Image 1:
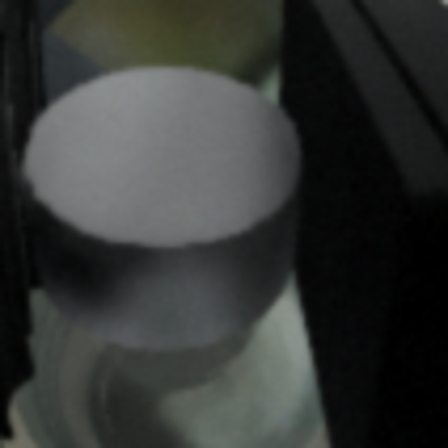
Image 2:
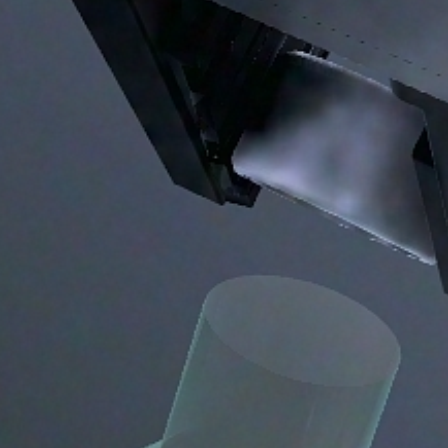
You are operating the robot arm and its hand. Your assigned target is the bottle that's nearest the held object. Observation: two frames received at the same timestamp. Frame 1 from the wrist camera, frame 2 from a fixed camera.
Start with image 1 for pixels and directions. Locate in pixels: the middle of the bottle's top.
(172, 283)

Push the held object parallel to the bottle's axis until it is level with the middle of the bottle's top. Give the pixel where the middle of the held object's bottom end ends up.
(166, 281)

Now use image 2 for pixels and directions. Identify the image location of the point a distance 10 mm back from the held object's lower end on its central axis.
(374, 132)

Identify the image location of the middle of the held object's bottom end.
(333, 217)

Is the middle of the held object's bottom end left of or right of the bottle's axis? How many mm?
left, 0.6 mm

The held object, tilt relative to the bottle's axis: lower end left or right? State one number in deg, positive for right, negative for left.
-8

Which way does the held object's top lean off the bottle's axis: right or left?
right

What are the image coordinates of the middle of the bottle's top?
(302, 329)

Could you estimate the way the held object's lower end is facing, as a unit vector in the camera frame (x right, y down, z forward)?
[-0.43, 0.90, 0.04]

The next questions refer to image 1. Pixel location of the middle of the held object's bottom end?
(164, 253)

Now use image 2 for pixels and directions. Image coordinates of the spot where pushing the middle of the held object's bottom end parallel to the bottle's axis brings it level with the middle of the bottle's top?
(298, 325)

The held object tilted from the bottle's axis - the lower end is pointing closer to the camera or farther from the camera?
closer

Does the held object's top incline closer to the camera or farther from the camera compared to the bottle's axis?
farther

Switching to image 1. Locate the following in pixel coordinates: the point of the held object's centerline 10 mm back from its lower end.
(163, 176)

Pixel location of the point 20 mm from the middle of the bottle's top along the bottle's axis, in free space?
(171, 238)

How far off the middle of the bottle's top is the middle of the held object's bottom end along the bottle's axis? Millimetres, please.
13.7 mm
